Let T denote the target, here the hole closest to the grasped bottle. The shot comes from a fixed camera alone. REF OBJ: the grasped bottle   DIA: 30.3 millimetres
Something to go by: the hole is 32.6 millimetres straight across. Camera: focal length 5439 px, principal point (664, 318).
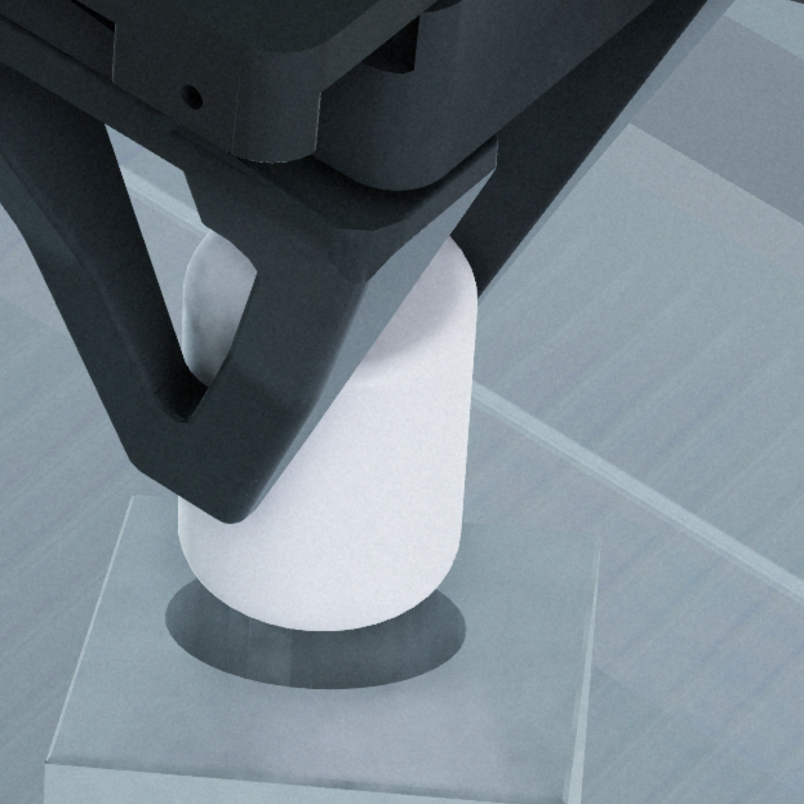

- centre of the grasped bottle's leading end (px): (318, 537)
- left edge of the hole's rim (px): (165, 614)
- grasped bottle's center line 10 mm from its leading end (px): (322, 471)
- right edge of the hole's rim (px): (466, 629)
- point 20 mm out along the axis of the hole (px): (325, 453)
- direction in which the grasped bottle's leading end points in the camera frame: [-0.08, 0.73, 0.68]
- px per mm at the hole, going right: 9.2
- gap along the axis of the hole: 10 mm
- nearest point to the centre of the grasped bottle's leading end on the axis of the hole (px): (320, 538)
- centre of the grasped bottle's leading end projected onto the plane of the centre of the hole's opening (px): (314, 621)

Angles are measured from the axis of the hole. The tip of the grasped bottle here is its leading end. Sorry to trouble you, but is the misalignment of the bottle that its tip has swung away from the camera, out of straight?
Yes

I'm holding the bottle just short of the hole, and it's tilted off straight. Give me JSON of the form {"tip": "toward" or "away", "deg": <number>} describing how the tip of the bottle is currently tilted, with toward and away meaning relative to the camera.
{"tip": "away", "deg": 20.3}
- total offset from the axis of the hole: 0 mm
